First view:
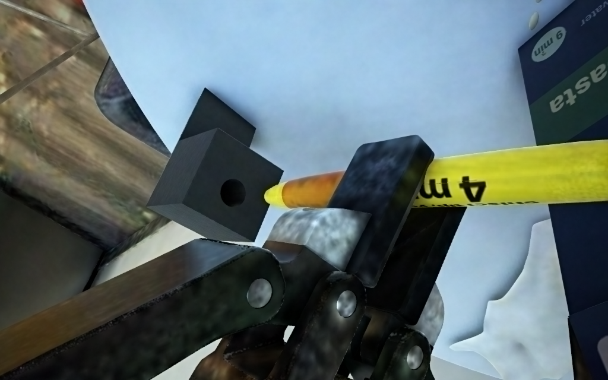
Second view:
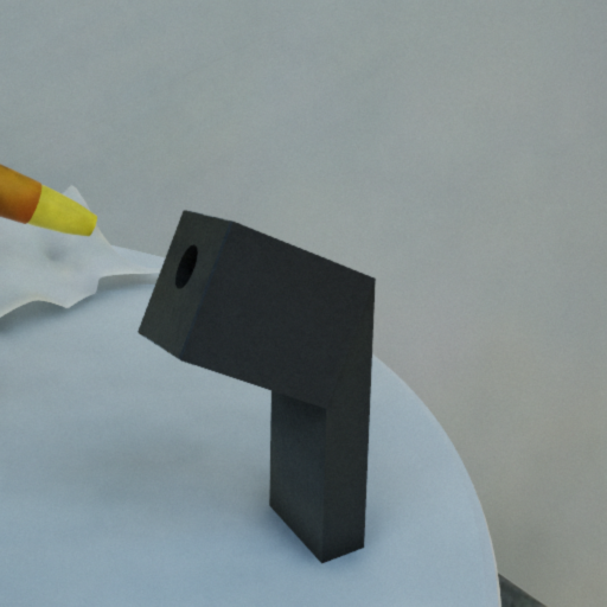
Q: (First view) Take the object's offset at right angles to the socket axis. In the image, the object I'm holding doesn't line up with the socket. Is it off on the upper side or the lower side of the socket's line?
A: lower
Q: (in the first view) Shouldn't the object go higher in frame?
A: Yes
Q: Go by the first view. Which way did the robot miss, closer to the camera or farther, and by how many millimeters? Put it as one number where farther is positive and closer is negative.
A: +1.9 mm
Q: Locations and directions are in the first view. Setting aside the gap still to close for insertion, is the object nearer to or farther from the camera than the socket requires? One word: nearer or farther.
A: farther
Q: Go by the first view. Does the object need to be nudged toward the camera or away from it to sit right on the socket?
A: Toward it
